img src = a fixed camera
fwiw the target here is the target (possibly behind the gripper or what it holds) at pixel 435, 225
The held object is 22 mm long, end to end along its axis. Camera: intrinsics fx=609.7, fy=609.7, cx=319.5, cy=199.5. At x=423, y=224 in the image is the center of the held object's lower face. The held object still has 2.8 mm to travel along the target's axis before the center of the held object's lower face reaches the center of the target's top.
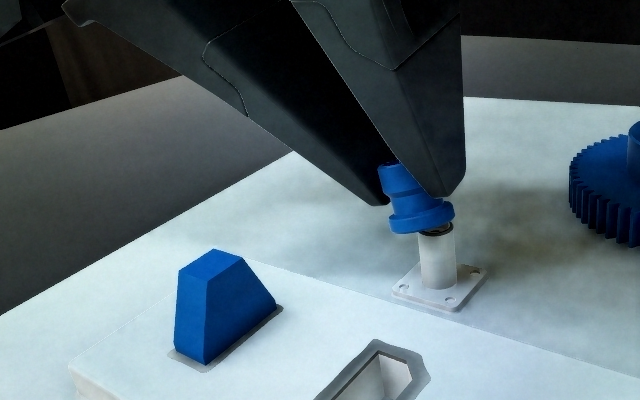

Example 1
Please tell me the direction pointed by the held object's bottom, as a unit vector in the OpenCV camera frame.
[0.26, 0.96, 0.11]

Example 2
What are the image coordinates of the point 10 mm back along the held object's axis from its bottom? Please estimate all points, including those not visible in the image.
x=412, y=181

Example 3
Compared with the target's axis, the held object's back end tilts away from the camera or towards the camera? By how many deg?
Away, 17°

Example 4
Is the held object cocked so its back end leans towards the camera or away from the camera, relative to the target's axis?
Away

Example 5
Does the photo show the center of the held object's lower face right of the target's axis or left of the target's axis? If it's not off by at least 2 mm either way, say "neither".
Left

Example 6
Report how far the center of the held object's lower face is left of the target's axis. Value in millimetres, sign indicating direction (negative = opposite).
2.6

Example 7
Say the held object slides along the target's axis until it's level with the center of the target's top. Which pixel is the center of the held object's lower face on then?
x=424, y=235

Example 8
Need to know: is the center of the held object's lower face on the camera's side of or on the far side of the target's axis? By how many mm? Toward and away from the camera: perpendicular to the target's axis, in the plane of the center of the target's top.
Camera's side, 4.2 mm

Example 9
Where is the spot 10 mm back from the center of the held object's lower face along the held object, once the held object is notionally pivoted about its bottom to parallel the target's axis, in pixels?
x=419, y=184

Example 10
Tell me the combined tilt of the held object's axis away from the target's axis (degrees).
19°
